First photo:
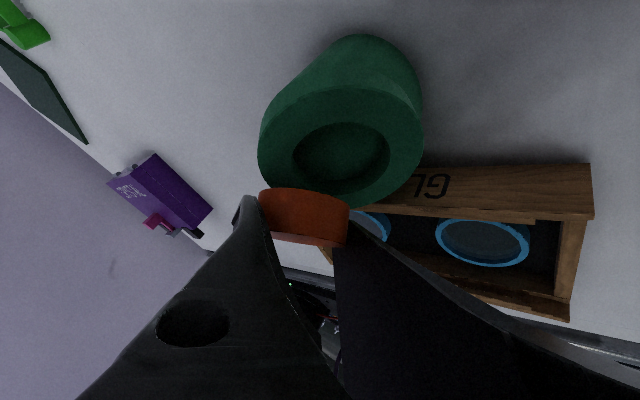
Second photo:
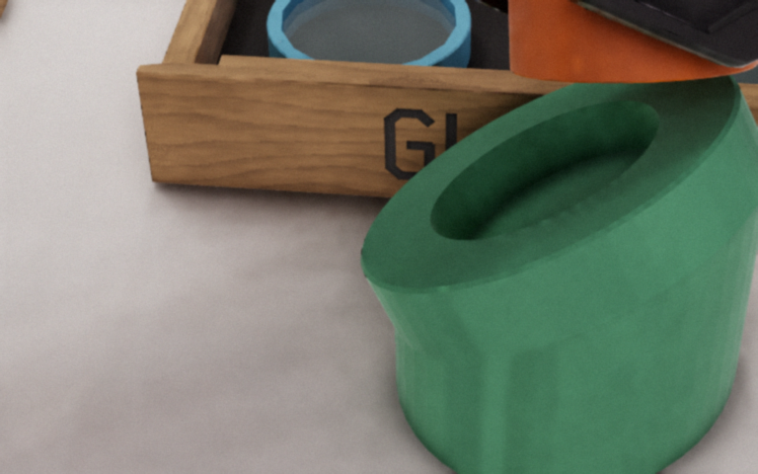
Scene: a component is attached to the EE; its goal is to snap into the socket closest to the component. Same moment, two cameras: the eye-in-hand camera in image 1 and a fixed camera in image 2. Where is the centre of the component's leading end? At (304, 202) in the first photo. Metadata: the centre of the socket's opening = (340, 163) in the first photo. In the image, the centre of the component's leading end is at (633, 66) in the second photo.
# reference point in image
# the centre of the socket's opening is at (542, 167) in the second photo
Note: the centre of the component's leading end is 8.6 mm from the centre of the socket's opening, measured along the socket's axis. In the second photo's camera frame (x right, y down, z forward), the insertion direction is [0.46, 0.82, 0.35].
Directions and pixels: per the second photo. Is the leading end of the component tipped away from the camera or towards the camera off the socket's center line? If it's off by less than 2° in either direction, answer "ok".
towards
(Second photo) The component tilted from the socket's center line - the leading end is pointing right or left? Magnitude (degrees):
left, 25°
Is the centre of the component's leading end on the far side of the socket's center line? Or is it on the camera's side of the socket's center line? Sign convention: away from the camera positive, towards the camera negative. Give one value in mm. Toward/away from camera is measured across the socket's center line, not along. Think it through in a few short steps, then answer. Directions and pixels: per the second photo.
The second photo: leading end at (633, 66), socket at (542, 167)
The first photo: leading end at (304, 202), socket at (340, 163)
Let g be the gap along the axis, d the offset away from the second photo's camera, and s the offset to the right in the second photo
s ≈ 18.6 mm
In the second photo it looks 7.3 mm out along the axis: 0.93 g + 0.36 d - 0.01 s = 7.3
In the first photo it looks -16.2 mm across the axis (right is positive): 0.55 d - 0.84 s = -16.2
Solving: g = 8.5 mm, d = -1.0 mm
=> -1.0
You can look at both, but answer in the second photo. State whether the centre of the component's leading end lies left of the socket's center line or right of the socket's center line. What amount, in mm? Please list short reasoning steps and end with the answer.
Leading end at (633, 66), socket at (542, 167)
Gap along the axis ≈ 8.6 mm
Pushed straight in, it lands at (656, 115)
Its miss has a component of 125.4 px right
Scale that way ≈ 6.75 px/mm
Offset = 125.4 / 6.75 = 18.6 mm
=> right, 18.6 mm
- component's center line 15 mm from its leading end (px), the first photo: (298, 239)
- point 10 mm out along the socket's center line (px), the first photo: (343, 183)
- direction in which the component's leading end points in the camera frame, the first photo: [0.15, -0.96, 0.25]
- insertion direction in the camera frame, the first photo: [-0.06, -0.79, 0.62]
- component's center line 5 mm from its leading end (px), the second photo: (632, 32)
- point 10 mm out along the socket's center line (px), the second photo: (514, 111)
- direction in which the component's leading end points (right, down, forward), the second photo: [0.05, 0.97, 0.23]
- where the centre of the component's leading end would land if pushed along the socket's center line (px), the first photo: (304, 185)
